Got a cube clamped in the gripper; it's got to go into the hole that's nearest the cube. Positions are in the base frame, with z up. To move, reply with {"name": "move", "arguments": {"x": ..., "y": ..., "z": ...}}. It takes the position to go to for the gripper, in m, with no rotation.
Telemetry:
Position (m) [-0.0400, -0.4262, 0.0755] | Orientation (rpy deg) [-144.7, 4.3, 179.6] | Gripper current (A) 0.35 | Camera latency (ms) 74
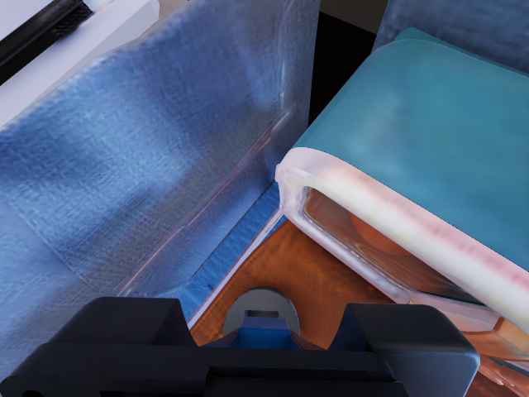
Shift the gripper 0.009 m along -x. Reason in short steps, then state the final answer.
Now at [-0.0400, -0.4262, 0.0755]
Move by [-0.0090, 0.0000, 0.0000]
x: -0.0400 - 0.0090 = -0.0490
y: -0.4262 + 0.0000 = -0.4262
z: 0.0755 + 0.0000 = 0.0755
=> {"name": "move", "arguments": {"x": -0.0490, "y": -0.4262, "z": 0.0755}}
